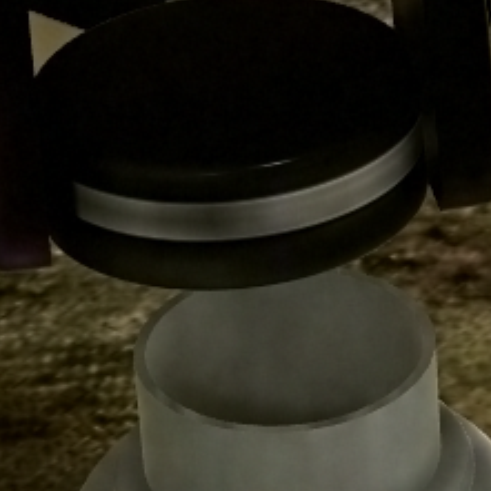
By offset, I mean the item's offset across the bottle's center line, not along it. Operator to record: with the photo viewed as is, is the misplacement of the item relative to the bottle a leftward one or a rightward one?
Leftward

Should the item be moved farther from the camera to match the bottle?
No

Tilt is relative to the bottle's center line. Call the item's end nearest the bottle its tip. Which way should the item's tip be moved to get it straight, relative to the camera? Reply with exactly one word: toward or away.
away
